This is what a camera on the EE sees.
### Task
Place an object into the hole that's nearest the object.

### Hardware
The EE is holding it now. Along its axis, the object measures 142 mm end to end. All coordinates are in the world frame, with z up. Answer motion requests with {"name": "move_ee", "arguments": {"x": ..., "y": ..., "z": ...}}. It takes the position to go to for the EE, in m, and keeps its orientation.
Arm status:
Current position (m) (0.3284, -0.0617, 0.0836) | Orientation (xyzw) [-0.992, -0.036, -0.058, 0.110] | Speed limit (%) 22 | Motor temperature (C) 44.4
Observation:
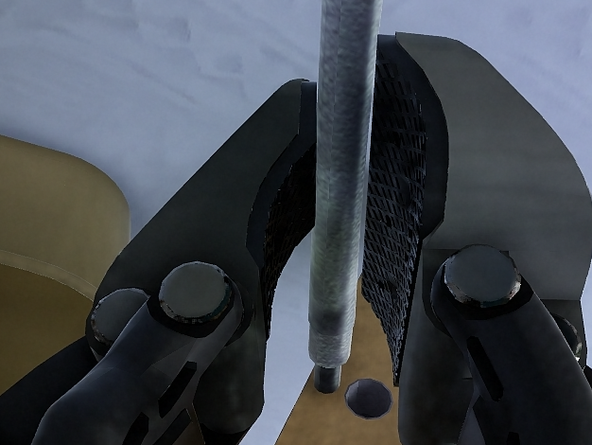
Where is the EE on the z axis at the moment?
0.0836
